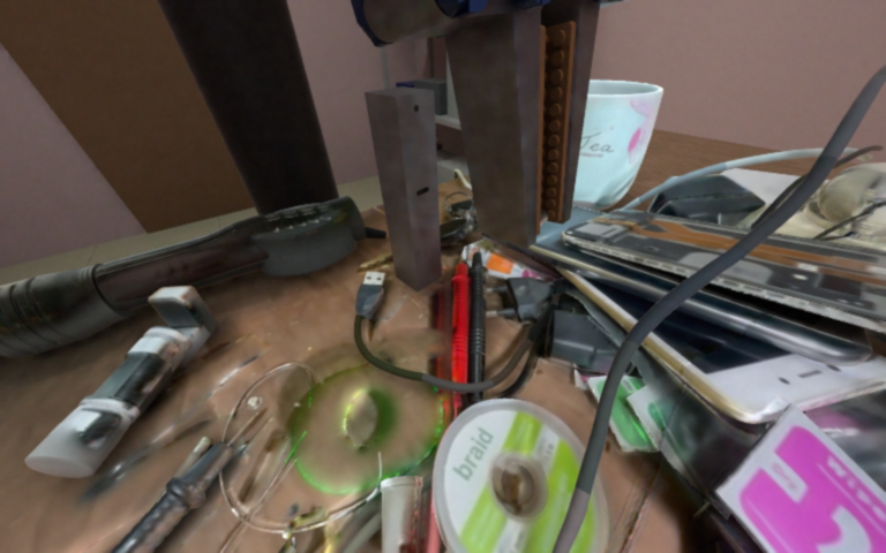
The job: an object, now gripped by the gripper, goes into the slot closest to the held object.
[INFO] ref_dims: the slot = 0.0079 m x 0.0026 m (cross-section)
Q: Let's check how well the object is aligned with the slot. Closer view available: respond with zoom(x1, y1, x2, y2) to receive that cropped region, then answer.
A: zoom(360, 130, 480, 250)
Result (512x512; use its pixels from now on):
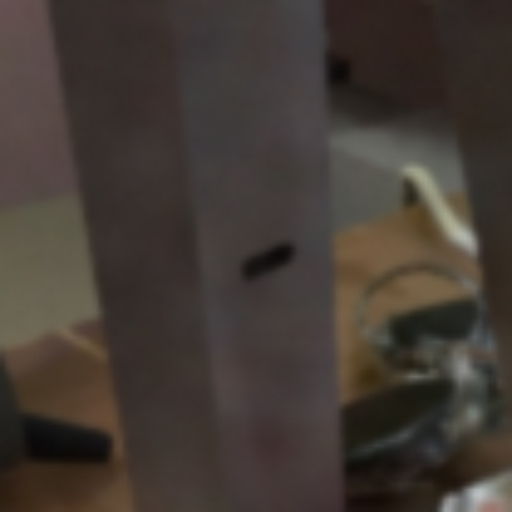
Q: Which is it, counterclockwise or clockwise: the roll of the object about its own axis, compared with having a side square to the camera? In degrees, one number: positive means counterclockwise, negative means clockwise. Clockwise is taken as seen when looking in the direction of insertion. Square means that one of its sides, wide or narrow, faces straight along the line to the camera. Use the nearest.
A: 33
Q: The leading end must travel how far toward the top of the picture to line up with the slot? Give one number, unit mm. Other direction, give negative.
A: -0.7
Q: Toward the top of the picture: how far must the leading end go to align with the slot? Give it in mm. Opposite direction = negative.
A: -0.7
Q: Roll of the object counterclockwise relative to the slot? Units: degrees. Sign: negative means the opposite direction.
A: 9
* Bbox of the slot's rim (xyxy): [242, 243, 294, 279]
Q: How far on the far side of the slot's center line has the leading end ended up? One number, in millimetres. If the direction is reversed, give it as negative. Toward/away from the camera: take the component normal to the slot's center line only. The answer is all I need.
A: -2.8
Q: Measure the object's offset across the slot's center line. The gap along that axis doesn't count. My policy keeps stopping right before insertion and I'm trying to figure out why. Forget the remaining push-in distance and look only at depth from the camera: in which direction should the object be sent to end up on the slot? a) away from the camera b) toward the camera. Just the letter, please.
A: a
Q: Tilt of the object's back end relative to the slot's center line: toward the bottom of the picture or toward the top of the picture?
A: Up
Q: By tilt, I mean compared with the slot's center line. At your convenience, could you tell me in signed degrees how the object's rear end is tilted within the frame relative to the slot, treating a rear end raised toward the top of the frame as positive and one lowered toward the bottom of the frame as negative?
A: +11°
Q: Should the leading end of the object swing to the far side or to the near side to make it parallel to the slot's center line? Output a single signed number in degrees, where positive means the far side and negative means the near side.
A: -8
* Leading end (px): (483, 339)
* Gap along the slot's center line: 33.6 mm
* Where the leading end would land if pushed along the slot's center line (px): (254, 248)
